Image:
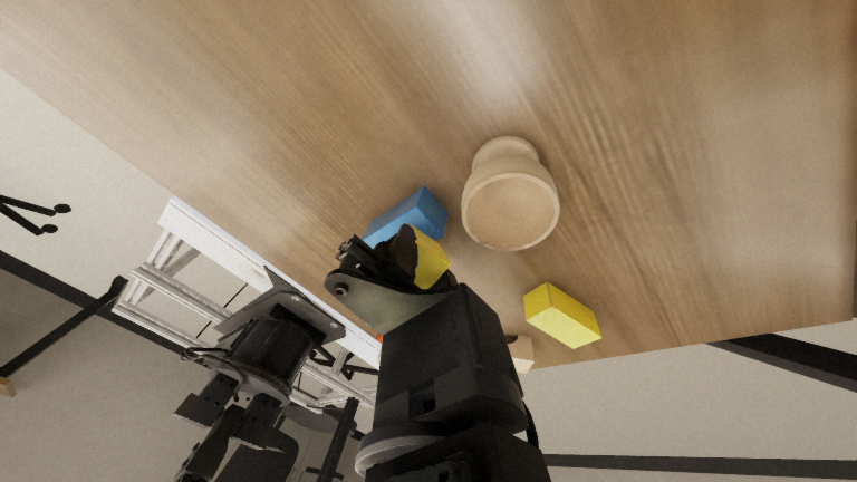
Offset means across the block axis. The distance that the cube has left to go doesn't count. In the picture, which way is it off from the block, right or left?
right

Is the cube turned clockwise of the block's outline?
No.

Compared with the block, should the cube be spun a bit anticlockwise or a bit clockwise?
clockwise

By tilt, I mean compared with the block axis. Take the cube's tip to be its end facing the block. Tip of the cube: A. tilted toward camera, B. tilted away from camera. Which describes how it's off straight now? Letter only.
B

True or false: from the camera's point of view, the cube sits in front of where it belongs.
True

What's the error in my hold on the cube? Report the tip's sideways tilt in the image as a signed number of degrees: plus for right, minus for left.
-16.5°

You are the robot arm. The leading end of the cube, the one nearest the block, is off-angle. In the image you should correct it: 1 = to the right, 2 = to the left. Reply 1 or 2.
1

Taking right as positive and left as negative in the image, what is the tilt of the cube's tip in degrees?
-16.5°
